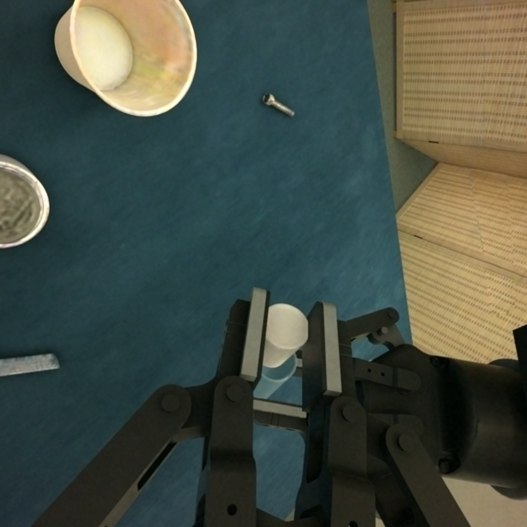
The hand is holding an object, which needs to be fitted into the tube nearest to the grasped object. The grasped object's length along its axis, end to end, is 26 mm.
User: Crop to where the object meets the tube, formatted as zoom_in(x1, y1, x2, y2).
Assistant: zoom_in(210, 310, 310, 410)
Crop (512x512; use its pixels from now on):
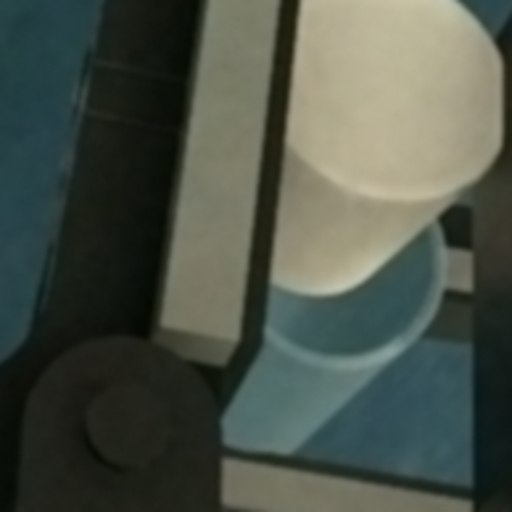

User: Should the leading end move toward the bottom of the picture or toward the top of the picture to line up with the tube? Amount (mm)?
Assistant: 0 mm

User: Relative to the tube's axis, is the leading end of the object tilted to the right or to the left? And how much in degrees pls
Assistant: 5° left

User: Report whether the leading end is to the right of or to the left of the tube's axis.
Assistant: left

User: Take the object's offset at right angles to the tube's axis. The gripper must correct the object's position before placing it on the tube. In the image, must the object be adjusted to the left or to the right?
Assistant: To the right

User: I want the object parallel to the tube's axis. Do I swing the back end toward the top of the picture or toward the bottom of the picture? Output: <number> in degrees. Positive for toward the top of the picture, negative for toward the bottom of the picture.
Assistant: -10

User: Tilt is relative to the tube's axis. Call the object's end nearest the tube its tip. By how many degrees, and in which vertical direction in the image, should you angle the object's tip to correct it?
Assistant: 10° up

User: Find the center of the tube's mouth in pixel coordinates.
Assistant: [339, 254]

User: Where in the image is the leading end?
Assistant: [306, 216]

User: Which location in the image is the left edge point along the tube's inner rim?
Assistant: [241, 250]

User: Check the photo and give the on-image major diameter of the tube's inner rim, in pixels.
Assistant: 199

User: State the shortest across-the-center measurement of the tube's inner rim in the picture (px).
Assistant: 187

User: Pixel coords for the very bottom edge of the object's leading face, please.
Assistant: [311, 298]

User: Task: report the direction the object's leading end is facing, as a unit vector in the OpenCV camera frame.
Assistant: [-0.23, 0.60, 0.77]

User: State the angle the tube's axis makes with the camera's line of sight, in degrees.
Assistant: 17

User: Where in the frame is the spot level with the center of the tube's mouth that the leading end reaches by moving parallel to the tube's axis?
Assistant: [285, 250]

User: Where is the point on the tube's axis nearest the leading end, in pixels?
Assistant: [364, 220]

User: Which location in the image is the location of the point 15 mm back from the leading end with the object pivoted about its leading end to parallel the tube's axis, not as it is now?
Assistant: [335, 170]
